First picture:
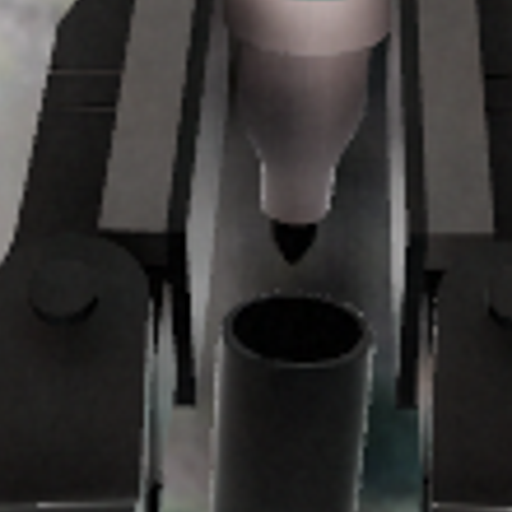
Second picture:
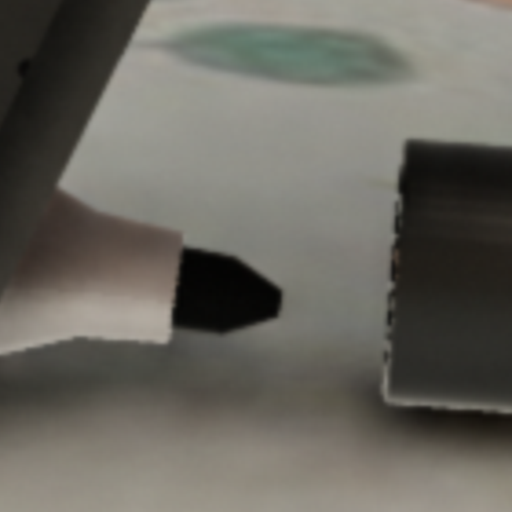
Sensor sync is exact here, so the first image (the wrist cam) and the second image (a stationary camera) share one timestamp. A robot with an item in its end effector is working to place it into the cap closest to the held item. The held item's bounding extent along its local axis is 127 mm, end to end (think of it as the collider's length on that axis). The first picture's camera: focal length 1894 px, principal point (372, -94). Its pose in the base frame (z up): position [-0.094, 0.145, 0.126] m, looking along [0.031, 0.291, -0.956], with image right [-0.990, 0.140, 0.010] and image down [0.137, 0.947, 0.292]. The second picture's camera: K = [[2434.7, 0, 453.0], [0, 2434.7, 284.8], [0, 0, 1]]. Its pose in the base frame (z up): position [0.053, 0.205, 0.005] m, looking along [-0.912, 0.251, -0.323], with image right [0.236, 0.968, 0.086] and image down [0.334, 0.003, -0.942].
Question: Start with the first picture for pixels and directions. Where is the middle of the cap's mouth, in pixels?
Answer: (297, 328)
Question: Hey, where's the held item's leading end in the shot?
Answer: (292, 259)
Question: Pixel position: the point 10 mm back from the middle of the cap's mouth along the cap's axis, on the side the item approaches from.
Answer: (304, 236)
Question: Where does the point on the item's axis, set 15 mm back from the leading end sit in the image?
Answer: (300, 125)
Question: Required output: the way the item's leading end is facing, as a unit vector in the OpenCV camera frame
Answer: [-0.07, 0.92, 0.38]
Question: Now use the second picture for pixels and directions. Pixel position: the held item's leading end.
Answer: (280, 303)
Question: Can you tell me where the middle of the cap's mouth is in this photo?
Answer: (393, 270)
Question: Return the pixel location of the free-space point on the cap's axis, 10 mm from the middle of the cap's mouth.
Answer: (218, 257)
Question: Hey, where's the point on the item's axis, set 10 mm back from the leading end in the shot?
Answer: (106, 276)
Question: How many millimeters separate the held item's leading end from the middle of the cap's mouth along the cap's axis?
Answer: 6.3 mm
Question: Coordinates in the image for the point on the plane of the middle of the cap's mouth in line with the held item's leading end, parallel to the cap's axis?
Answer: (390, 311)
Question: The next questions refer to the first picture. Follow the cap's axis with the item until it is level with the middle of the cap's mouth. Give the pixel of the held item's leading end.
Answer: (288, 316)
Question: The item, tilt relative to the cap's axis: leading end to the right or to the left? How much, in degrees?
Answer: 1° right
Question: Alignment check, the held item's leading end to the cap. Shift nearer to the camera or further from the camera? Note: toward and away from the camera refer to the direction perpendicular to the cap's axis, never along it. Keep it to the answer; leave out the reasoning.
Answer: Nearer
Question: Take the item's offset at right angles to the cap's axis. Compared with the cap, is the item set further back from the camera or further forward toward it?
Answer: Further back
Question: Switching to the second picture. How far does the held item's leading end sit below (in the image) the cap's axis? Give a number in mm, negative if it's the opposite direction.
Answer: 2.4
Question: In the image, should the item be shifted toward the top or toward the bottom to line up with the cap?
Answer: Toward the top
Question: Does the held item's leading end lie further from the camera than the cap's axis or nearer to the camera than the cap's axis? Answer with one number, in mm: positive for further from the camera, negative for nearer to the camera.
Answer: -0.2
